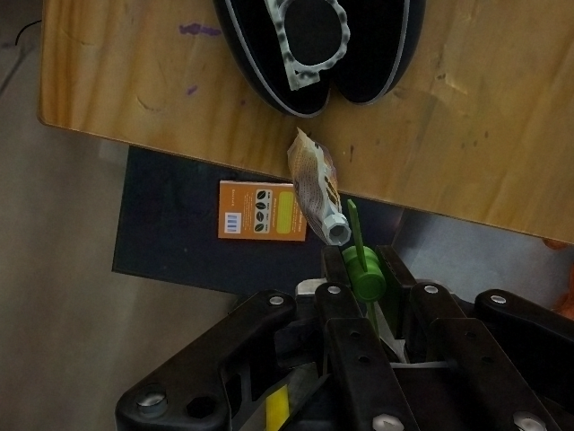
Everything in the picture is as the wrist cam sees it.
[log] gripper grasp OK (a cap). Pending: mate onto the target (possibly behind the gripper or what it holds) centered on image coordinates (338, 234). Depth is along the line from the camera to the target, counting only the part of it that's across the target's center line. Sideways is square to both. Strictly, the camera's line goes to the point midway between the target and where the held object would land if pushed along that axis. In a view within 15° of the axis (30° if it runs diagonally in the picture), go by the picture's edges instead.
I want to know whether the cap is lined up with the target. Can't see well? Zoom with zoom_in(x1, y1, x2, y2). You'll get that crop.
zoom_in(310, 200, 420, 310)
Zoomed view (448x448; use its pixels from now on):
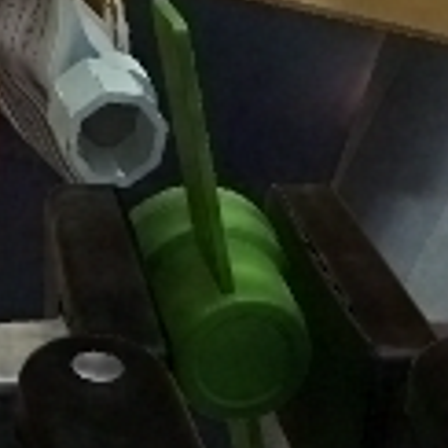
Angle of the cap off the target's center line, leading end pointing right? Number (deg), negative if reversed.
0
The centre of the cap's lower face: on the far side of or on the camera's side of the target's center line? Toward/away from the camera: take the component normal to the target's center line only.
far side
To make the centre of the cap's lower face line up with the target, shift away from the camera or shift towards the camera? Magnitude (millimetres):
towards, 3.0 mm
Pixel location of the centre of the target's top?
(116, 140)
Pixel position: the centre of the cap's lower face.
(188, 264)
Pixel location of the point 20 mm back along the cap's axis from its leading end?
(246, 363)
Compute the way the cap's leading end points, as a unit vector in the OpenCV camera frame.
[-0.10, -0.33, 0.94]
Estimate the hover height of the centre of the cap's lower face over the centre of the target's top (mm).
28.3 mm
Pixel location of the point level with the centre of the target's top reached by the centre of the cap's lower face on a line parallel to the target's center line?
(128, 159)
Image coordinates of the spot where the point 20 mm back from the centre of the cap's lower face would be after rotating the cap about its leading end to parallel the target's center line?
(244, 361)
